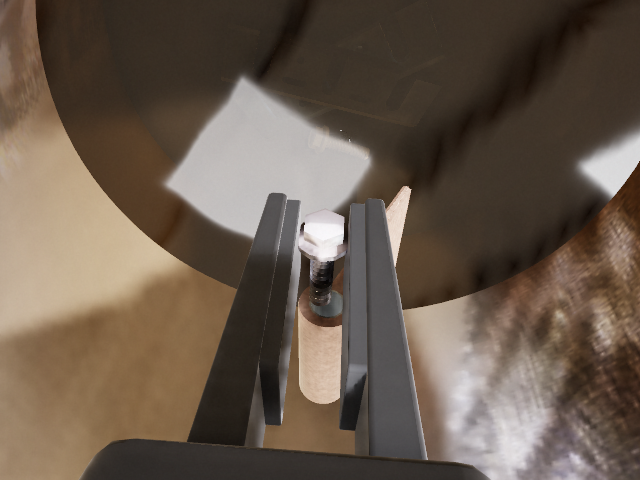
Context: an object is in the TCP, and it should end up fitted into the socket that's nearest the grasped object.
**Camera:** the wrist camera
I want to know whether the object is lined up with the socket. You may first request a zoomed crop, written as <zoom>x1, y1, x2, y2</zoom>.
<zoom>250, 210, 400, 360</zoom>
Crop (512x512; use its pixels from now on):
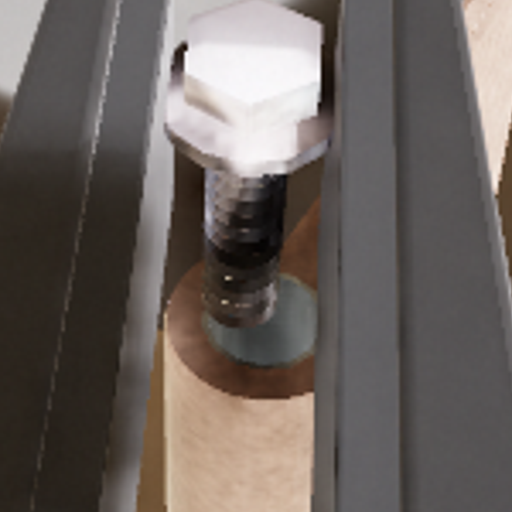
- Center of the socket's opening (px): (264, 318)
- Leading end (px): (239, 303)
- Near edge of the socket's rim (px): (262, 365)
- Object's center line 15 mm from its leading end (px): (246, 176)
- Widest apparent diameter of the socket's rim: 113 px
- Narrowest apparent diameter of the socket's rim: 88 px
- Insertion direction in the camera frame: [-0.03, 0.71, 0.70]
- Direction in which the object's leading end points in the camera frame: [-0.03, 0.68, 0.73]
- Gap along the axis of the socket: 2 mm
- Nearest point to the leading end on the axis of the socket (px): (265, 299)
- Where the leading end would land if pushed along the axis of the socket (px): (238, 322)
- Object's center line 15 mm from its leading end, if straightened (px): (245, 168)

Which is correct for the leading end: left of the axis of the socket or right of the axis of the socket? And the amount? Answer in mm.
Left, 2 mm

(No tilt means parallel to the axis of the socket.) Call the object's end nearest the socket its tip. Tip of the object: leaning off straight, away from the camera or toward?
Away

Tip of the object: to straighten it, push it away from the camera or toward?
Toward

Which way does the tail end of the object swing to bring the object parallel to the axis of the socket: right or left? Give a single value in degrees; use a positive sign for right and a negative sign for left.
-1
